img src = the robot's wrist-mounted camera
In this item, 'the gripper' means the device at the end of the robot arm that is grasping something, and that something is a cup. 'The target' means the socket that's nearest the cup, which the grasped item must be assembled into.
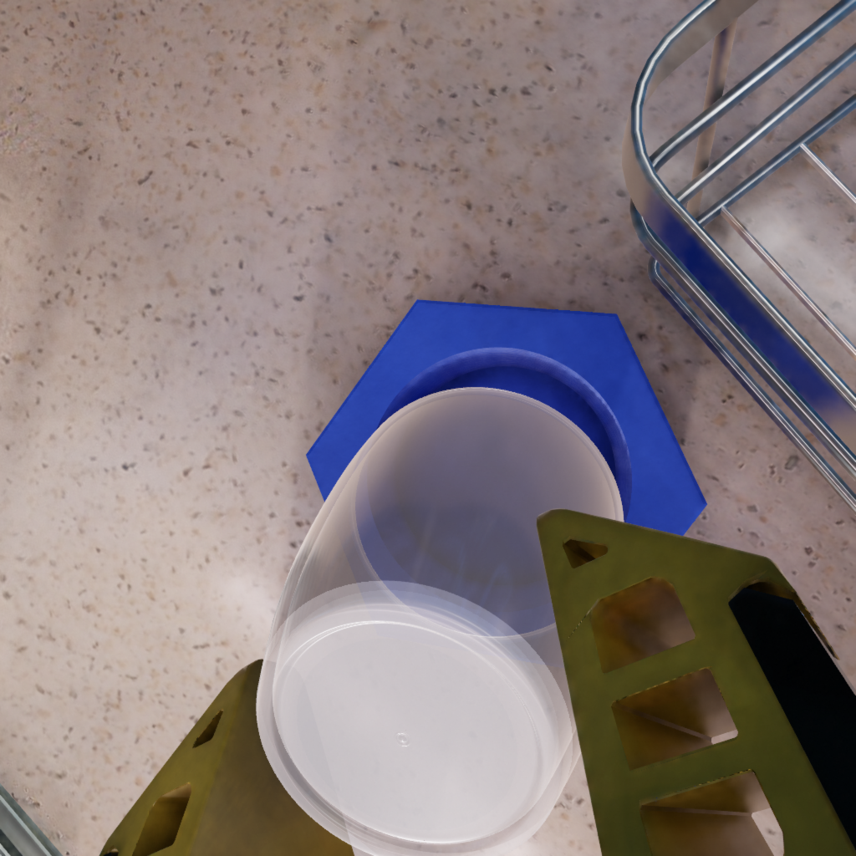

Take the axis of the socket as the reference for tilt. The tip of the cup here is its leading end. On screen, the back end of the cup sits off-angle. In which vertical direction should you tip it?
Up
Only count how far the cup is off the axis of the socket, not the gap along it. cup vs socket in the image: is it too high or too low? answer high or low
low
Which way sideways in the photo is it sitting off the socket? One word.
left
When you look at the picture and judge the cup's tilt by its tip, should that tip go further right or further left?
The tip should go further left.
